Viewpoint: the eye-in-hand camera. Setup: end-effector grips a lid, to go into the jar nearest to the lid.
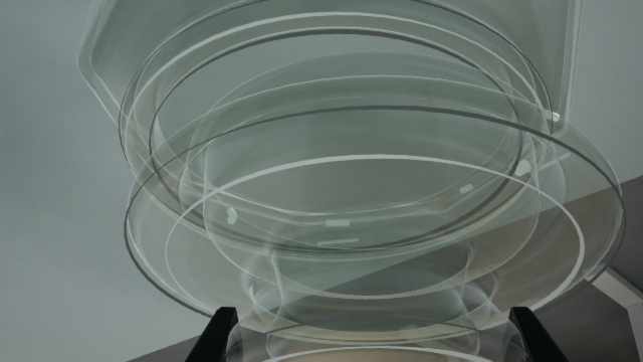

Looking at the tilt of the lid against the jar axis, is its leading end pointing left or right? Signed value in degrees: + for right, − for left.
1
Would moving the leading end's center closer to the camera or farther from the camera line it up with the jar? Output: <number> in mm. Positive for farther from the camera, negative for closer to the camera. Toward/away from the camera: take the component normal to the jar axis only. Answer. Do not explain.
3.8
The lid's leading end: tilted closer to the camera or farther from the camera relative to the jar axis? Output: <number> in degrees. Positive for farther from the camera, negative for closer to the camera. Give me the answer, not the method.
-1
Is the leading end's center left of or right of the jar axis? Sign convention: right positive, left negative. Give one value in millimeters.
7.6
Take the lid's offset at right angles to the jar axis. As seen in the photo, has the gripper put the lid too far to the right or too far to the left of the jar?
It has put it too far to the right.
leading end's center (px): (367, 170)
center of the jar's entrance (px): (333, 164)
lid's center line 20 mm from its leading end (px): (370, 253)
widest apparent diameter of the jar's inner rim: 372 px
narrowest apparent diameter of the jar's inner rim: 214 px
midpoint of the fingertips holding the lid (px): (371, 324)
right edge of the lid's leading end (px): (547, 167)
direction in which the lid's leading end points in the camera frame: [0.01, -0.84, 0.54]
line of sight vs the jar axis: 55 degrees
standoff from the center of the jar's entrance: 4.6 mm
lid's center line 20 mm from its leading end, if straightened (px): (371, 252)
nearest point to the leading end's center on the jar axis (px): (333, 181)
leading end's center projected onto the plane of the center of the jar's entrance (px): (367, 153)
